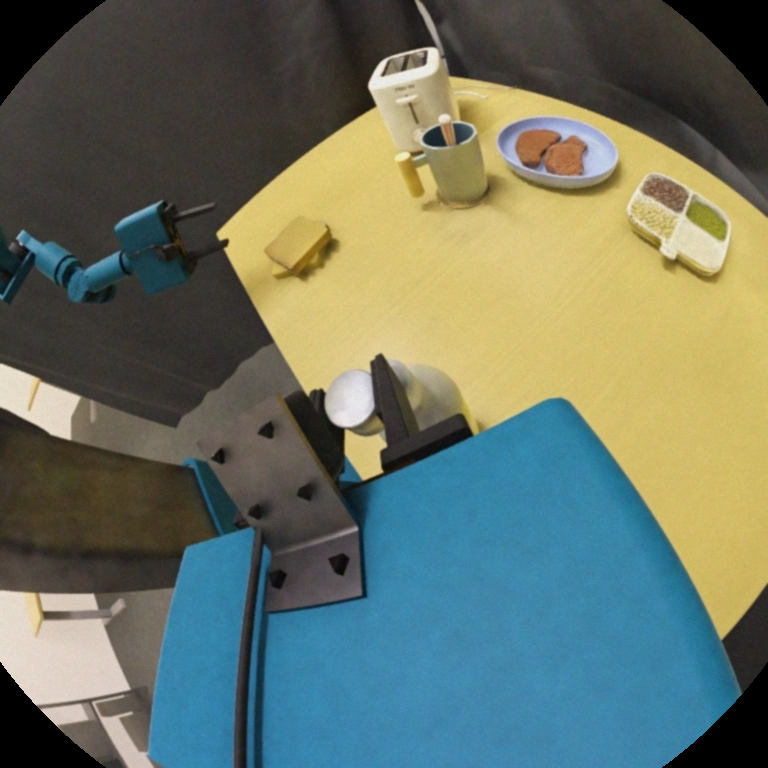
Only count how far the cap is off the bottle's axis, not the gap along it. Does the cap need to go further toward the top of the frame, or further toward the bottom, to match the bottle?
Further toward the top
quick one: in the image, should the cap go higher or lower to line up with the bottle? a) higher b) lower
a
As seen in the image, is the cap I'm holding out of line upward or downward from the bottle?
downward
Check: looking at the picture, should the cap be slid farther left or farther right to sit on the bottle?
Farther right
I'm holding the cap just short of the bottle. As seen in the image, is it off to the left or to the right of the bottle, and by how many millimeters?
To the left, 8 mm
